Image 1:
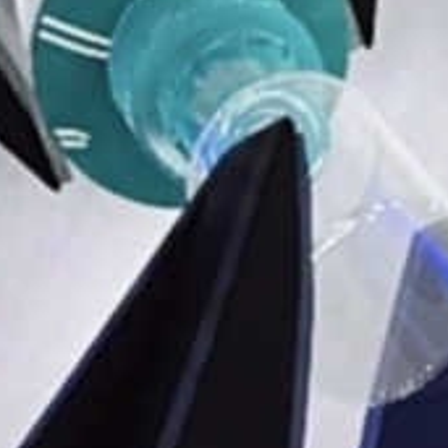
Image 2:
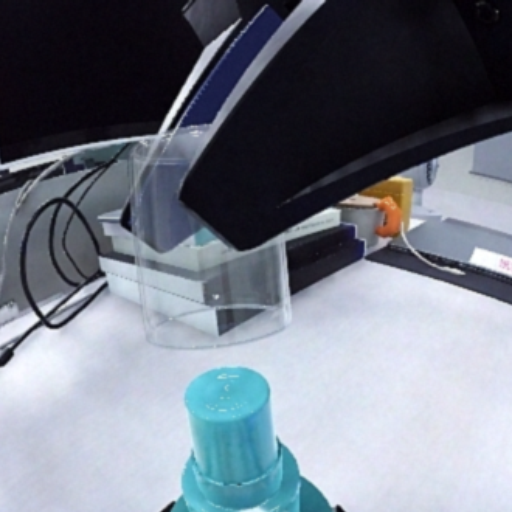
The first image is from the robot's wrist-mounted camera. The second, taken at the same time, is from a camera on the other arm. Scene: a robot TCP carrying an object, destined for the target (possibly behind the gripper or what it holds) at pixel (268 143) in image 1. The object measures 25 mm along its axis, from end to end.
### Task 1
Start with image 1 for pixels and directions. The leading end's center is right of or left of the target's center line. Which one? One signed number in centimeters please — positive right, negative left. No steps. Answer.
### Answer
-0.09

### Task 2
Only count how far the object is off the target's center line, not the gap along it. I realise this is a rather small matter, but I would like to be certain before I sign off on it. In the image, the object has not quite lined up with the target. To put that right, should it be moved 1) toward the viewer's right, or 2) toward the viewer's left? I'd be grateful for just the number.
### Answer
1

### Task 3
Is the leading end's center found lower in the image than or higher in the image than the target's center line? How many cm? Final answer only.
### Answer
Higher, 0.14 cm

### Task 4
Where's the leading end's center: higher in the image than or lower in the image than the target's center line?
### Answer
Higher

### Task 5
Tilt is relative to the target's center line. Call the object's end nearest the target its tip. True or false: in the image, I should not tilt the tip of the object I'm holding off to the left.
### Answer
True

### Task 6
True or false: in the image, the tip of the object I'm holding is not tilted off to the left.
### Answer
False

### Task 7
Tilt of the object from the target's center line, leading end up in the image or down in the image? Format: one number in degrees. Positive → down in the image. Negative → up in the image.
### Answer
-10

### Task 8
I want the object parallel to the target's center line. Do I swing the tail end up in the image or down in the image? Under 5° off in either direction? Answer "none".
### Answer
Up

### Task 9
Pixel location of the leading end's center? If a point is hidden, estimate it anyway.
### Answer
[286, 166]

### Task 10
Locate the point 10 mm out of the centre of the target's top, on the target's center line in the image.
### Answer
[288, 171]

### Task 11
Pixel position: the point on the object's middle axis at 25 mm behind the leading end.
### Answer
[386, 305]

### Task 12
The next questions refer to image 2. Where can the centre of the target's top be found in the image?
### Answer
[226, 389]

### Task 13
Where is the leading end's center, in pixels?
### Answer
[218, 324]

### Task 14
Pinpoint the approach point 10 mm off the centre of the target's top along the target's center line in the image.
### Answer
[219, 337]

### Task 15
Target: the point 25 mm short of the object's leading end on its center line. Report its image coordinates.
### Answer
[200, 145]

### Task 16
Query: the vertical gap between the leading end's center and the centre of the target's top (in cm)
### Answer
1.30 cm

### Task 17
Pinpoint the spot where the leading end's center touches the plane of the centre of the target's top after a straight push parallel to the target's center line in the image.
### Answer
[227, 396]

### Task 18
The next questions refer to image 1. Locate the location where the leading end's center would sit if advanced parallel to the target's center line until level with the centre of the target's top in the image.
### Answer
[260, 131]

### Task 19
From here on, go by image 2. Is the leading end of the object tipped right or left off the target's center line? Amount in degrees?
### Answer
0°
